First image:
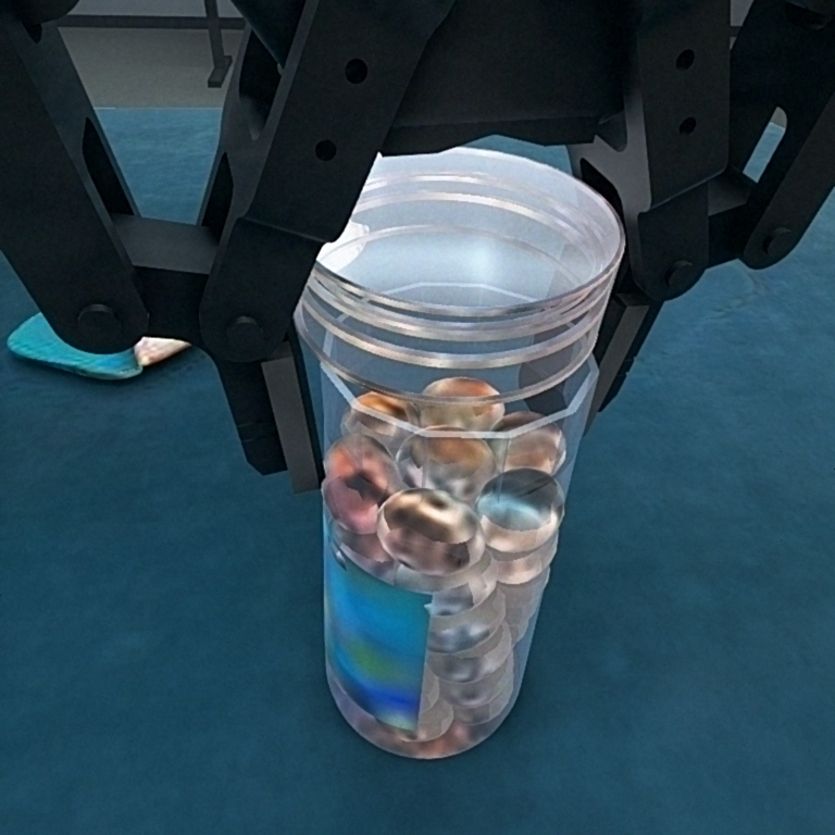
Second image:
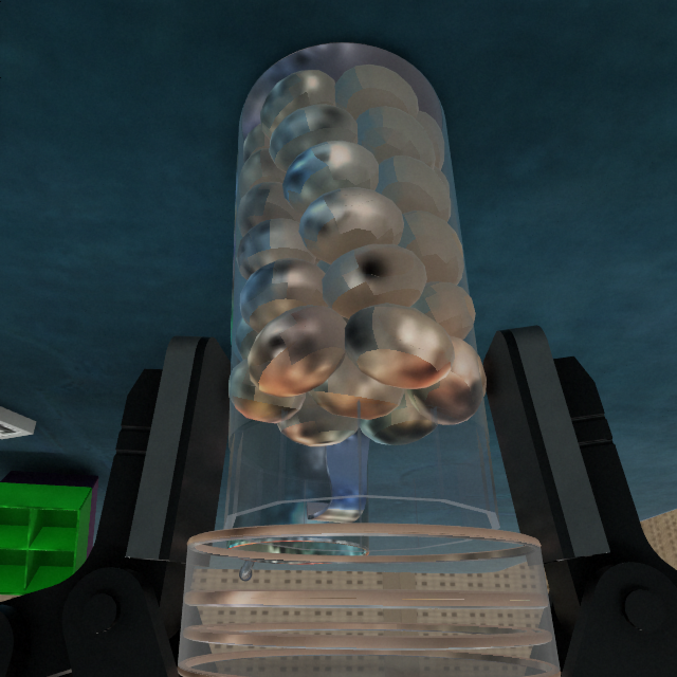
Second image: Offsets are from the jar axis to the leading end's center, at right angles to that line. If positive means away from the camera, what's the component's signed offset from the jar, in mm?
-9 mm
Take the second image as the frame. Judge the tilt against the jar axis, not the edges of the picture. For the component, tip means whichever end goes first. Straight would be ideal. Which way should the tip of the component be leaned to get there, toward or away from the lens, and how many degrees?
Away from the lens, 5°
